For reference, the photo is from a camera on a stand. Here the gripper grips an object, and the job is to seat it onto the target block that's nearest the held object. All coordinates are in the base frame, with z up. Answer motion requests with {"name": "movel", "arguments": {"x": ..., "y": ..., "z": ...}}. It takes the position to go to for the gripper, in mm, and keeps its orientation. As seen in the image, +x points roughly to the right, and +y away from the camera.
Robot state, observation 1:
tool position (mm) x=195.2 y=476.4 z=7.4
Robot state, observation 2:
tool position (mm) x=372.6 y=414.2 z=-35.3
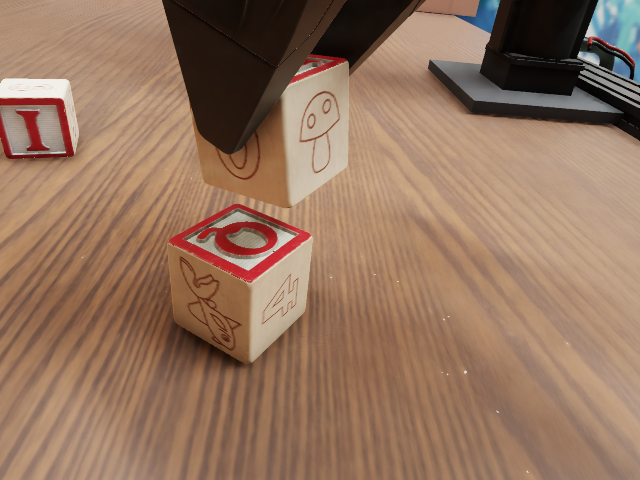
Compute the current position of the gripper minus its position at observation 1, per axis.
x=177.4 y=-62.2 z=-42.7
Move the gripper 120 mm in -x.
{"name": "movel", "arguments": {"x": 252.6, "y": 414.2, "z": -35.3}}
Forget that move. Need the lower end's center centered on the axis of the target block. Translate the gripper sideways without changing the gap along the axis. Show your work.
Now at x=372.6 y=414.2 z=-35.3
Move by x=-9.1 y=-8.6 z=0.0
x: 372.6 - 9.1 = 363.5
y: 414.2 - 8.6 = 405.6
z: -35.3 + 0.0 = -35.3
=> {"name": "movel", "arguments": {"x": 363.5, "y": 405.6, "z": -35.3}}
